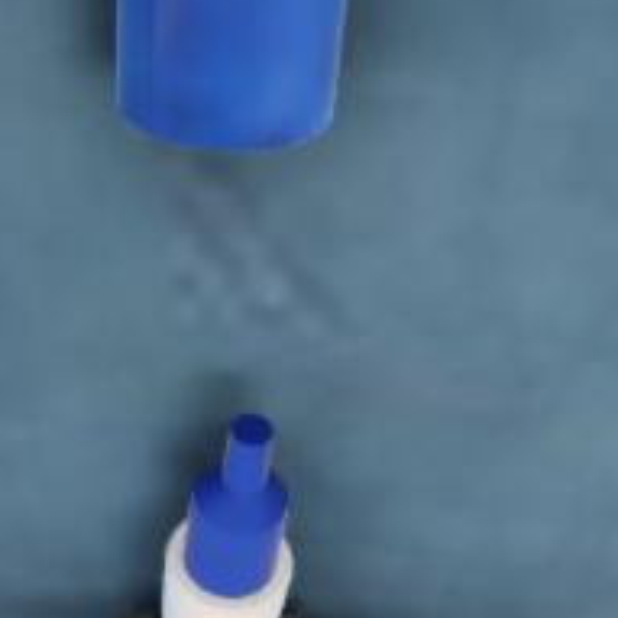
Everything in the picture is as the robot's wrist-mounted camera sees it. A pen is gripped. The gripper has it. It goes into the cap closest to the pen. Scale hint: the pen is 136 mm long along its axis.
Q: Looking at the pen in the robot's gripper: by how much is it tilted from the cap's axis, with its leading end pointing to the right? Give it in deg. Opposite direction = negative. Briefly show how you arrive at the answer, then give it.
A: Leading end at [252, 429]
30 mm back along its center line: [223, 591]
If it were straight, that would be at [228, 593]
The difference has a component of 5.1 px to the left
At about 8.12 px/mm, that's 5.1 / 8.12 = 0.6 mm
Its rear end leans asin(0.6 / 30) = 1° that way, so its leading end points to the right
=> +1

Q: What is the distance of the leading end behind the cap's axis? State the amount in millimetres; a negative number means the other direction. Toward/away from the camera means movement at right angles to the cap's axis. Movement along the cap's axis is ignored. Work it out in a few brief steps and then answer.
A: Leading end at [252, 429], cap at [224, 103]
Gap along the axis ≈ 31.9 mm
Pushed straight in, it lands at [292, 111]
Its miss has a component of 1.3 px toward the viewer
Scale that way ≈ 6.05 px/mm
Offset = 1.3 / 6.05 = 0.2 mm
=> -0.2

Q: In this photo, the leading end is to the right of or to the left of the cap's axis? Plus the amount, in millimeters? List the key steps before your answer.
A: Leading end at [252, 429], cap at [224, 103]
Gap along the axis ≈ 31.9 mm
Pushed straight in, it lands at [292, 111]
Its miss has a component of 68.0 px to the right
Scale that way ≈ 15.29 px/mm
Offset = 68.0 / 15.29 = 4.4 mm
=> 4.4 mm right
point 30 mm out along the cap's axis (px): [205, 408]
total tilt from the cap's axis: 1°
